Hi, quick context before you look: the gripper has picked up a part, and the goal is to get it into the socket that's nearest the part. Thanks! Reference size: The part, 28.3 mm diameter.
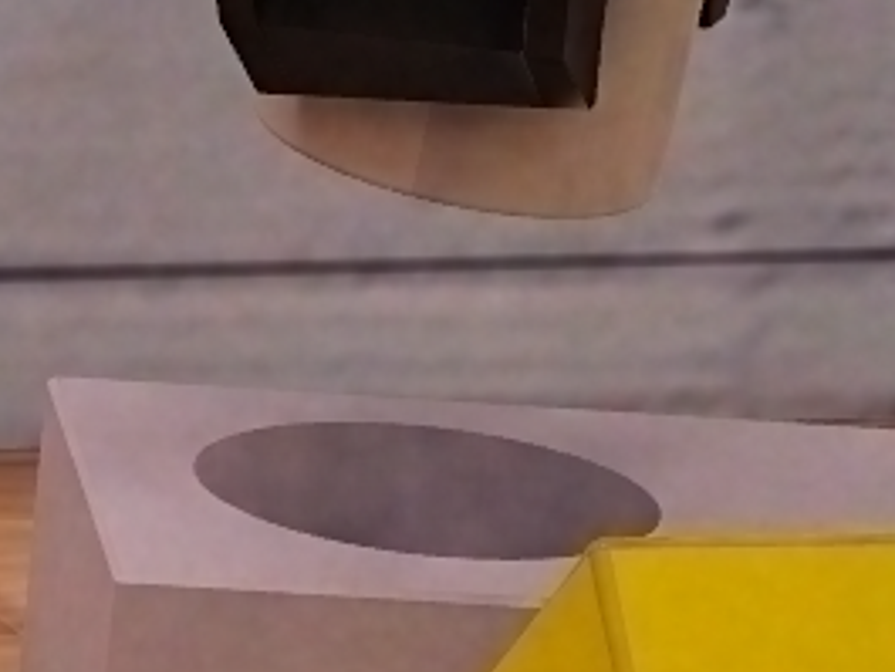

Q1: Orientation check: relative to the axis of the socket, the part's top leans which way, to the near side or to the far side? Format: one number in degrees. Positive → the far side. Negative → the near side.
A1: -3

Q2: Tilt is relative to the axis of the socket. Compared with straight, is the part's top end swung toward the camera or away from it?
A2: The top end is swung toward the camera.

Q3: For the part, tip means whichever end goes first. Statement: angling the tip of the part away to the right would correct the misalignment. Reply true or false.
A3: true

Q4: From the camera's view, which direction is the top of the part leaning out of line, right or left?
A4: Right

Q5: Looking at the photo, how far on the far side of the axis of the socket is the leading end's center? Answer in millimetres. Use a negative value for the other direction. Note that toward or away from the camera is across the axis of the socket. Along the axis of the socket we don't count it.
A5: +0.8

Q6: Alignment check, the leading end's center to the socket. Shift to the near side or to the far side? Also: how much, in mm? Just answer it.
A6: 0.8 mm to the near side
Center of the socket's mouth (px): [427, 488]
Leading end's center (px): [454, 148]
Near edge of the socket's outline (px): [419, 555]
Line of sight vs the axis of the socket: 74 deg
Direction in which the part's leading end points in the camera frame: [-0.18, 0.92, 0.35]
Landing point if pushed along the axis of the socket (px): [416, 484]
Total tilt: 7 deg
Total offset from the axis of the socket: 1.1 mm
